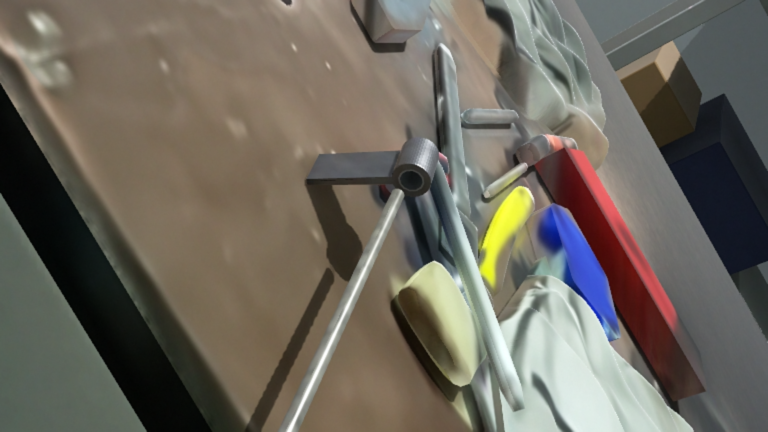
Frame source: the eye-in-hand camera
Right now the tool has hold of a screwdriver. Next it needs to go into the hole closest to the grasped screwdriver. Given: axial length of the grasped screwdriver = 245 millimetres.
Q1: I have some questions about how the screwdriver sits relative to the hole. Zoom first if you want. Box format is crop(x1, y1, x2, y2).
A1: crop(360, 150, 460, 250)
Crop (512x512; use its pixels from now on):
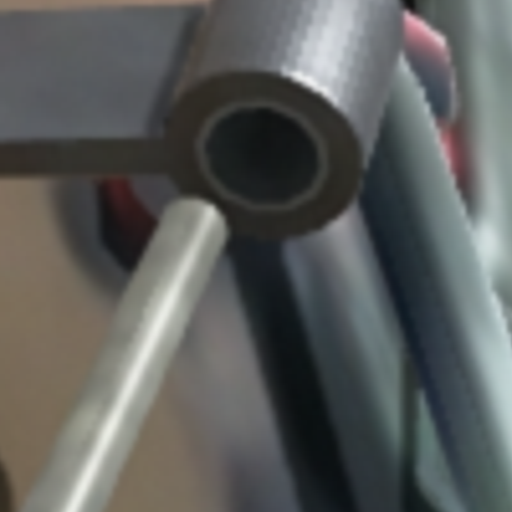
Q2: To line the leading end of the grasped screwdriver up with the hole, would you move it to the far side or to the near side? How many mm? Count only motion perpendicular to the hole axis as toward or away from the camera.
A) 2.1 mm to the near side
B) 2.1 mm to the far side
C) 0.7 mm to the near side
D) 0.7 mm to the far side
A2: A
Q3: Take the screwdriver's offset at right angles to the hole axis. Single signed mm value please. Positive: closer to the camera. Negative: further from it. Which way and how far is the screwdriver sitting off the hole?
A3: -2.1
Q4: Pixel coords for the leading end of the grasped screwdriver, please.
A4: [194, 226]
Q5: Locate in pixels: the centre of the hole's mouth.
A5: [262, 156]
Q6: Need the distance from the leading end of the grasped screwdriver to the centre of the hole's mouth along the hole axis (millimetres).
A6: 8.5 mm
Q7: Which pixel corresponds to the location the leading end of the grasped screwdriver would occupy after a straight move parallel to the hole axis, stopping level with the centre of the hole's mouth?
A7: [216, 164]
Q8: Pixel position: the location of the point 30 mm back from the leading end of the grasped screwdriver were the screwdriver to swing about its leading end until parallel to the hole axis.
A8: [108, 472]
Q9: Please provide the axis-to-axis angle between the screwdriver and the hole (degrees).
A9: 3°
